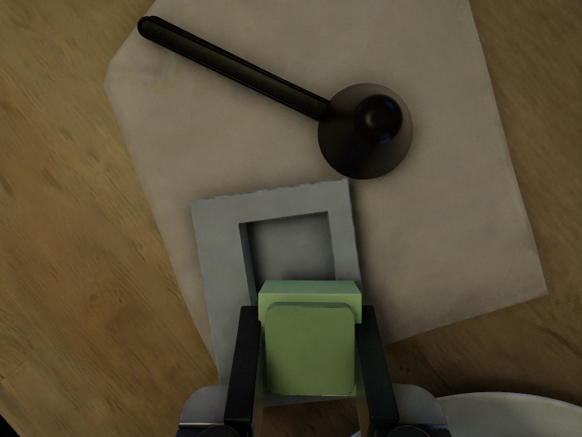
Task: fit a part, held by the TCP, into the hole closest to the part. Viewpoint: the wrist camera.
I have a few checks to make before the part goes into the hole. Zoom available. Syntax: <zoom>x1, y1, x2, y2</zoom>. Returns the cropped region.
<zoom>170, 77, 530, 437</zoom>
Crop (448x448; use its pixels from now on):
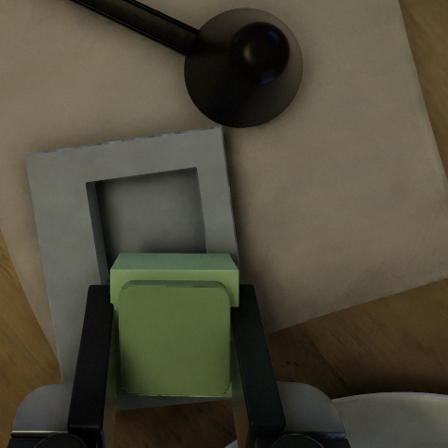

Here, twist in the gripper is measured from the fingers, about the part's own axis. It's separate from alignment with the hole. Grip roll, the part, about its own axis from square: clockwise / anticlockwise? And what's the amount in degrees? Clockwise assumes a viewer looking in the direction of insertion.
1 degree clockwise

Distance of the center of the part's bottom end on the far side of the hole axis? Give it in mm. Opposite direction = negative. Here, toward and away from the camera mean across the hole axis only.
20.9

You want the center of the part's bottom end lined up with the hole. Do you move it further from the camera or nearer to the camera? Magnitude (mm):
20.9 mm nearer

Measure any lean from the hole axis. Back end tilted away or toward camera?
toward

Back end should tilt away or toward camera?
away

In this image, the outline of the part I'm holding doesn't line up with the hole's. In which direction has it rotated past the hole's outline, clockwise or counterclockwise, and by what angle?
Clockwise, 8°.

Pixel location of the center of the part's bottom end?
(174, 307)

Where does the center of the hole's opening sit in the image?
(148, 230)

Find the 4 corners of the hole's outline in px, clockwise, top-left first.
(85, 182), (196, 166), (211, 277), (102, 291)

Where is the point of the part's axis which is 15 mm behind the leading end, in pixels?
(174, 326)

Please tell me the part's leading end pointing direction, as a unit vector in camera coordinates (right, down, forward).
[0.05, -0.03, 1.00]

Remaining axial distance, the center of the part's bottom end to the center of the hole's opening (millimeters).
Hard to tell from nearly end-on: probably 0 to 8 mm. A side view would help.

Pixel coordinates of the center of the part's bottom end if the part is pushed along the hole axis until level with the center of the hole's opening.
(174, 301)
